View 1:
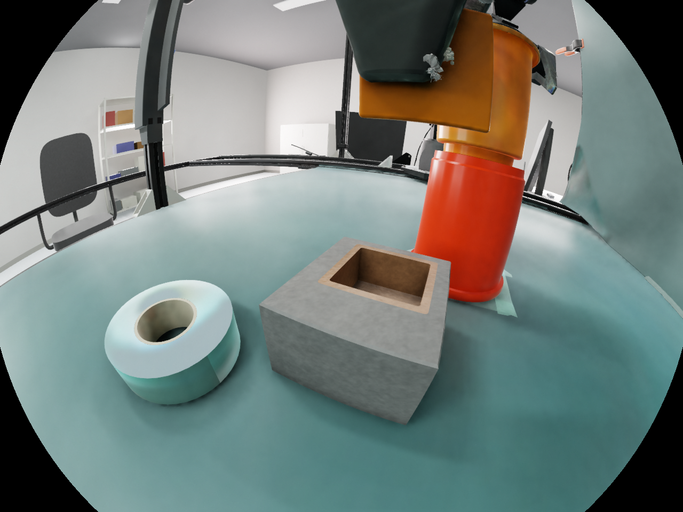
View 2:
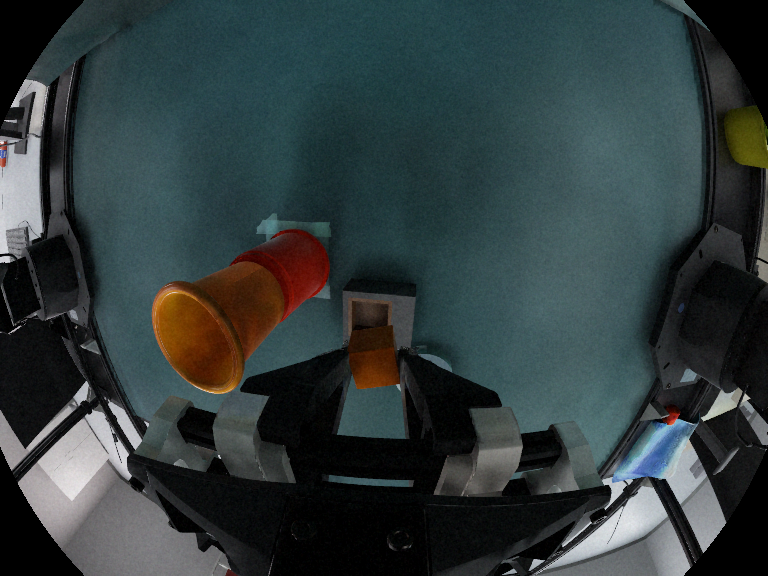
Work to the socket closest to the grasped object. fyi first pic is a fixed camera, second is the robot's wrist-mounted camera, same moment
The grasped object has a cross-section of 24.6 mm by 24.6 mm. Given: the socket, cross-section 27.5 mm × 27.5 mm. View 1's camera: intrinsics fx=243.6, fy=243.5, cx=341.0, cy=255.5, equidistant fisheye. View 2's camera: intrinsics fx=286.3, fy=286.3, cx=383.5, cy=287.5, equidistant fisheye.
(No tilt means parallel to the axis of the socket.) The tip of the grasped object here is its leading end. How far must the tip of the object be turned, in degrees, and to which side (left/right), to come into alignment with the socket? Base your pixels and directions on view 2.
6 degrees, right
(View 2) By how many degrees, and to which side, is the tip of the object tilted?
6° to the left
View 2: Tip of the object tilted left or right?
Left
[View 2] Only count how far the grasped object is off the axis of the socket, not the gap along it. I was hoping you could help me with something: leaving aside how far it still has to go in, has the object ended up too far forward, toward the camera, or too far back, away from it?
forward
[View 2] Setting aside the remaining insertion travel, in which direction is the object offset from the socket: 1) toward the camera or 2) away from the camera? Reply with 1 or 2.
1
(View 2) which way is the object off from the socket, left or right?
right
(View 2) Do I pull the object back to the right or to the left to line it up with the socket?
left
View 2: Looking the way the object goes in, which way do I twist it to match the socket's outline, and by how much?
Clockwise, 13°
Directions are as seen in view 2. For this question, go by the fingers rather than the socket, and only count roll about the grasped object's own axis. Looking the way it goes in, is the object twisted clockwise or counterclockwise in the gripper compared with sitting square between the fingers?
It's twisted counterclockwise in the gripper.
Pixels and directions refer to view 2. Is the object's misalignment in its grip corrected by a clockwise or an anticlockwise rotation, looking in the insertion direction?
Clockwise
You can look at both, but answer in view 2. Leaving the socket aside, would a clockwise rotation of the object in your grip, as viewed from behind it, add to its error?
No
